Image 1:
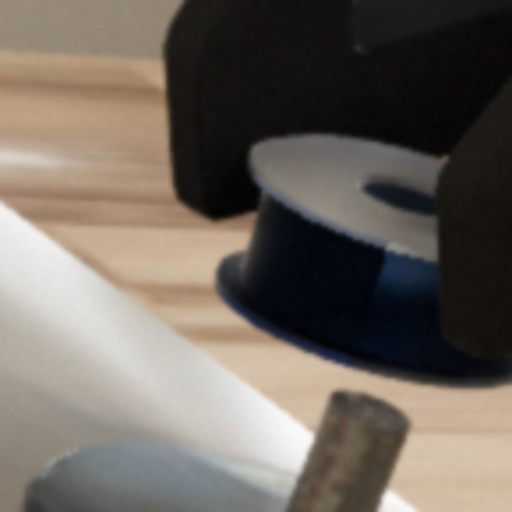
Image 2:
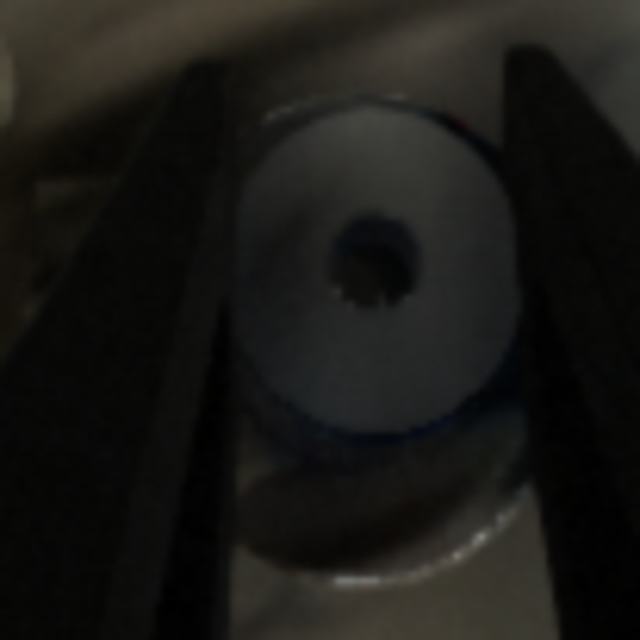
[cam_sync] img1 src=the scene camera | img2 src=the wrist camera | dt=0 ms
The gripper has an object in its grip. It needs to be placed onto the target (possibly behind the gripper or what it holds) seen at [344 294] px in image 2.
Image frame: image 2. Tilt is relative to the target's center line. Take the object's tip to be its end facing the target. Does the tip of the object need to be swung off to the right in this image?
Yes.

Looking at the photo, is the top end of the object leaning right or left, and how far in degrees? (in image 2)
Right, 4°

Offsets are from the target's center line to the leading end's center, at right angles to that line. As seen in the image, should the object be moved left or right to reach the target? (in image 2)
Left

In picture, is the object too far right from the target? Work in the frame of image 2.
Yes

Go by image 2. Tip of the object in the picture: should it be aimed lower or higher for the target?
higher

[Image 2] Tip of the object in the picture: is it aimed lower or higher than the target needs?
lower

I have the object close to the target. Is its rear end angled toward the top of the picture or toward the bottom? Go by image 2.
Top
